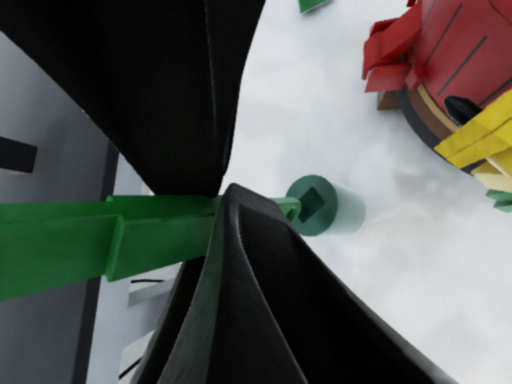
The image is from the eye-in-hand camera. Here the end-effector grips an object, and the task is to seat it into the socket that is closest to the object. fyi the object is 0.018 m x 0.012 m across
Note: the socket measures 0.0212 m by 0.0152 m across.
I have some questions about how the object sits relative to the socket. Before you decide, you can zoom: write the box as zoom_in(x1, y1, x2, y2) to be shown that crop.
zoom_in(250, 170, 350, 270)
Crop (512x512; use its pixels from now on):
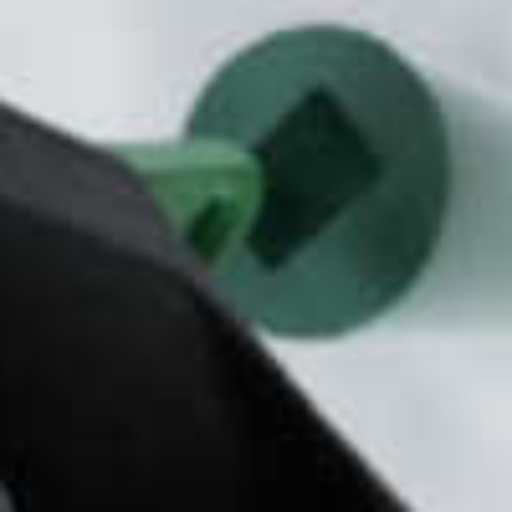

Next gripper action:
Swing the object's rear end 8 deg toward the top of the picture and 9 deg to the far side, pivoting on its leading end. Turn it 17 deg clockwise, as seen from its rear end. Move the object 5.9 mm toward the top of the picture and 1.4 mm to the far side. Then push it straight in.
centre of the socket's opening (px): (294, 178)
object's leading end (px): (228, 216)
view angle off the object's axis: 28 deg
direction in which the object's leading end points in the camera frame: [0.63, 0.01, 0.78]
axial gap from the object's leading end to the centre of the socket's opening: 14.7 mm
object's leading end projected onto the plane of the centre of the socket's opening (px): (296, 226)
